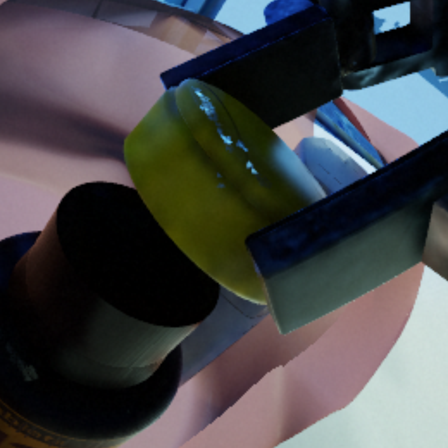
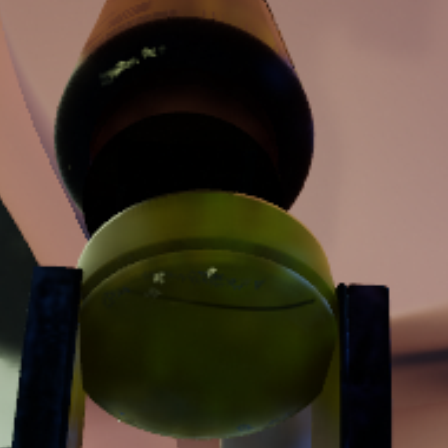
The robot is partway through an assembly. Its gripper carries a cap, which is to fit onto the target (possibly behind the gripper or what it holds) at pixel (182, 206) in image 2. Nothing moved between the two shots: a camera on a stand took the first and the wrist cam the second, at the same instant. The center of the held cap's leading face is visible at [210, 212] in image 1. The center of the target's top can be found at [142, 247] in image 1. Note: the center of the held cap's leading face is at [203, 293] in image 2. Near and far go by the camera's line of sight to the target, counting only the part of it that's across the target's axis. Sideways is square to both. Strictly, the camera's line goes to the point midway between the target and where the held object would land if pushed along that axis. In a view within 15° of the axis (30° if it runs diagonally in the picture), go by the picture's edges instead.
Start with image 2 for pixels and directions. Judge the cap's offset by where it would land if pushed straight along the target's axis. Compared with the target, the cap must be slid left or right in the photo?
Left
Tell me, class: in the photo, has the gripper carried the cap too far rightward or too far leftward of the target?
It has carried it too far rightward.
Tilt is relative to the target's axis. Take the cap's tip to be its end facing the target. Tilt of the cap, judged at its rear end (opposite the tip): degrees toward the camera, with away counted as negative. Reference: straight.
-12°
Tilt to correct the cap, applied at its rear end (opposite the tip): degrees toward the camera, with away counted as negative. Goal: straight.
12°
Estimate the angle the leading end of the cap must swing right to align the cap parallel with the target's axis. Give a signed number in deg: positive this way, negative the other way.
0
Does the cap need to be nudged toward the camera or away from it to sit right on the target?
Toward it
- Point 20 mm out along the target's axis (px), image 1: [210, 161]
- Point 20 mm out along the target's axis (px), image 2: [180, 272]
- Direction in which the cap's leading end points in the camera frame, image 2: [0.01, -0.66, 0.75]
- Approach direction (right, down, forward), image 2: [0.02, -0.50, 0.87]
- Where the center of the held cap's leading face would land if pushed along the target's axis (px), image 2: [202, 267]
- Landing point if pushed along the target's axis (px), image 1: [186, 240]
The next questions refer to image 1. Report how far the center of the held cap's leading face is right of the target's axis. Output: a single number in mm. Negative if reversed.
5.1
